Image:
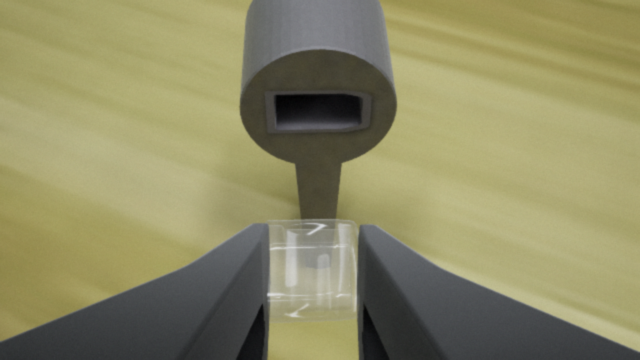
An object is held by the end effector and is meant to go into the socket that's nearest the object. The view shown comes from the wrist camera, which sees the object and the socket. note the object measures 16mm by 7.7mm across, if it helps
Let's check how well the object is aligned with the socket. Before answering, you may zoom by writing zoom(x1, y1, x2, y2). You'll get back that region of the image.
zoom(110, 0, 470, 360)
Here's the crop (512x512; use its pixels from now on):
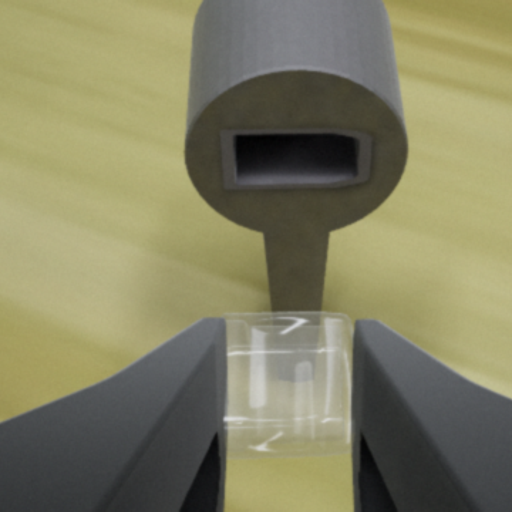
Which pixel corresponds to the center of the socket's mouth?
[296, 159]
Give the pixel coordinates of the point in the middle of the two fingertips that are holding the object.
[289, 367]
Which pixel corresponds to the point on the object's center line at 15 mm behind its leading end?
[287, 433]
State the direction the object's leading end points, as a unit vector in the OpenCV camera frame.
[-0.01, -0.79, 0.61]
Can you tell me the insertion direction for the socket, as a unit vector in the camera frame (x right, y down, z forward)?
[-0.03, -0.73, 0.69]
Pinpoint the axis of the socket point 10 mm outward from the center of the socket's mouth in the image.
[298, 208]
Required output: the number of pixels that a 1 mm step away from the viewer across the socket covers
5.3
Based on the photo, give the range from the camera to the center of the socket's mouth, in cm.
15.5 cm
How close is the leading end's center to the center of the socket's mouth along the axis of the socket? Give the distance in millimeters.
31 mm
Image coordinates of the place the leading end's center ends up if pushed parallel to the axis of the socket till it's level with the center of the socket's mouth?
[282, 156]
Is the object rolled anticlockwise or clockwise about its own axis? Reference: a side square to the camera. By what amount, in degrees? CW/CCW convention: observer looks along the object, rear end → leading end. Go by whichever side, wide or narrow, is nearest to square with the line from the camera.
anticlockwise, 2.0°
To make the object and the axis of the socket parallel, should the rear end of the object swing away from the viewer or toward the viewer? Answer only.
toward
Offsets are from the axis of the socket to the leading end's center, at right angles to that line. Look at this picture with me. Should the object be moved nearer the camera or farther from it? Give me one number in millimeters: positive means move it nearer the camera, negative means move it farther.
-1 mm
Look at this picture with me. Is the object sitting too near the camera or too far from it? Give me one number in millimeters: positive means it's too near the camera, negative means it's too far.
+1 mm
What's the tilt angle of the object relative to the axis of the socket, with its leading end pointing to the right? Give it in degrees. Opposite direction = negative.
1.0
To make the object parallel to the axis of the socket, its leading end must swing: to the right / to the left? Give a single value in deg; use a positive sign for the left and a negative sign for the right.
1.0
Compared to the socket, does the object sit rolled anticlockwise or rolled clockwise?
anticlockwise
